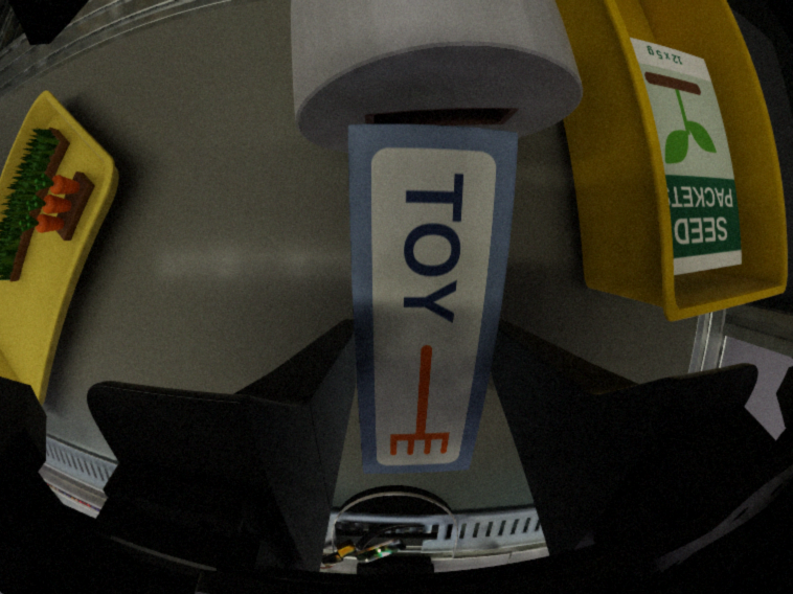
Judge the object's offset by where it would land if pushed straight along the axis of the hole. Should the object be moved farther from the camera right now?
Yes
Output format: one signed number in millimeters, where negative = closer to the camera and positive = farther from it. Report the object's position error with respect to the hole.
-29.0
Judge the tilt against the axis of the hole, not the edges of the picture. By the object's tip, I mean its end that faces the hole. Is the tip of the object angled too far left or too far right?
Too far right
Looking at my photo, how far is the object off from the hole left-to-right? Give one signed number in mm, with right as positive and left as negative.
-2.7 mm
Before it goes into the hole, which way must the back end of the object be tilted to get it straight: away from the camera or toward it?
The back end must be tilted 15° toward the camera.
